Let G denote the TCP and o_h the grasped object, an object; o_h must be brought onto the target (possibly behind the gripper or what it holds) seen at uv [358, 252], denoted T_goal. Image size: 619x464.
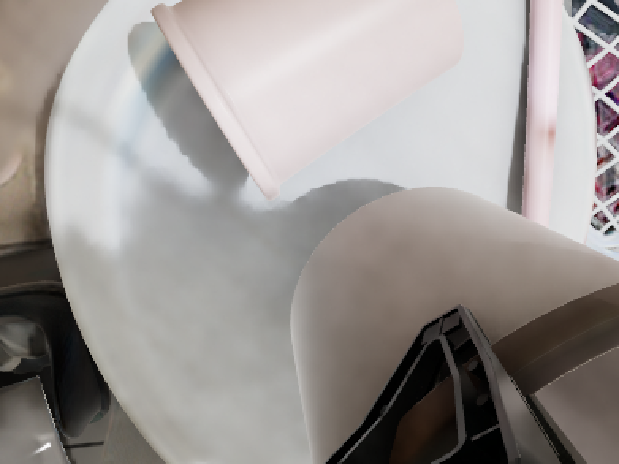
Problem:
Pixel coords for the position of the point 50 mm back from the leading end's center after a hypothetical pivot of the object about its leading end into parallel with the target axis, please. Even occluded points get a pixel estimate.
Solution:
(457, 358)
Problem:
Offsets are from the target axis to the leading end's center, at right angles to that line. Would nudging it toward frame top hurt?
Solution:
No
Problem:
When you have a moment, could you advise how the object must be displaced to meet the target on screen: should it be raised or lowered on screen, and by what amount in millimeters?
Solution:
Raised, 5.3 mm
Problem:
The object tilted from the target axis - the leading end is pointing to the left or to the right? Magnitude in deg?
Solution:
Right, 1°
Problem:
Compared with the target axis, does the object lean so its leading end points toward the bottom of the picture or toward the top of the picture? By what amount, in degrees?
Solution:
Up, 1°
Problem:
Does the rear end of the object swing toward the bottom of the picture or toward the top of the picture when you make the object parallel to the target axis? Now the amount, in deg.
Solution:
Up, 1°
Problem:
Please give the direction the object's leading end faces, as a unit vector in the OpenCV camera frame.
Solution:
[-0.37, -0.35, 0.86]
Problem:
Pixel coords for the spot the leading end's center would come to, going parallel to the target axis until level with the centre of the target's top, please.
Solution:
(376, 257)
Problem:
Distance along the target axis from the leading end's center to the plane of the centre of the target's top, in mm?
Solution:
73.7 mm
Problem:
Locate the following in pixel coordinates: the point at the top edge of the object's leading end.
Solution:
(417, 186)
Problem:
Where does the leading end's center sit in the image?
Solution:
(418, 310)
